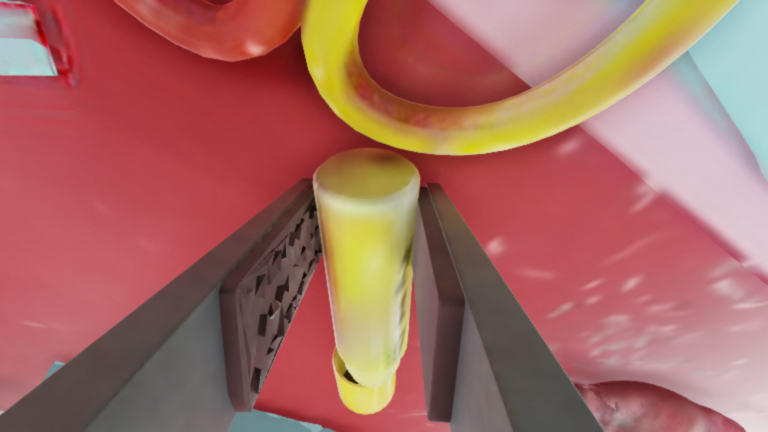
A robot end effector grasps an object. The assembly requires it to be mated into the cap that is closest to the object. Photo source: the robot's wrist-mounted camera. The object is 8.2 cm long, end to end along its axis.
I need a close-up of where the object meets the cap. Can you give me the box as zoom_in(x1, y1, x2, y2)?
zoom_in(240, 192, 480, 432)
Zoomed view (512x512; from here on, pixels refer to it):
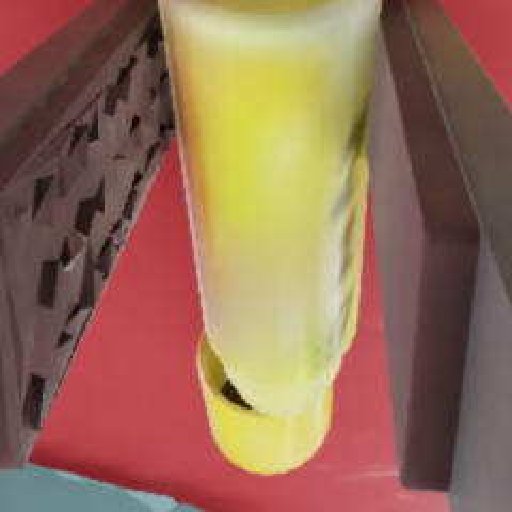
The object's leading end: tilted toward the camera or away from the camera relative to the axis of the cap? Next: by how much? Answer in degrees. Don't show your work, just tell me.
Toward, 4°
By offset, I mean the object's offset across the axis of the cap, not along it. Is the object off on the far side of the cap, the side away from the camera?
No
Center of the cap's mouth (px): [265, 350]
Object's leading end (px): [282, 366]
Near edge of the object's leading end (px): [286, 416]
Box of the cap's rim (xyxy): [205, 296, 324, 410]
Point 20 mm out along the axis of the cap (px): [260, 290]
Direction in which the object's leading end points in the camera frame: [0.00, 0.78, 0.62]
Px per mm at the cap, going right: 5.7
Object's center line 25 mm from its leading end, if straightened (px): [278, 289]
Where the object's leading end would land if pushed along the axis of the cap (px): [283, 371]
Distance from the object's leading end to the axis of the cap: 5.0 mm
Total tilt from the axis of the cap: 4°
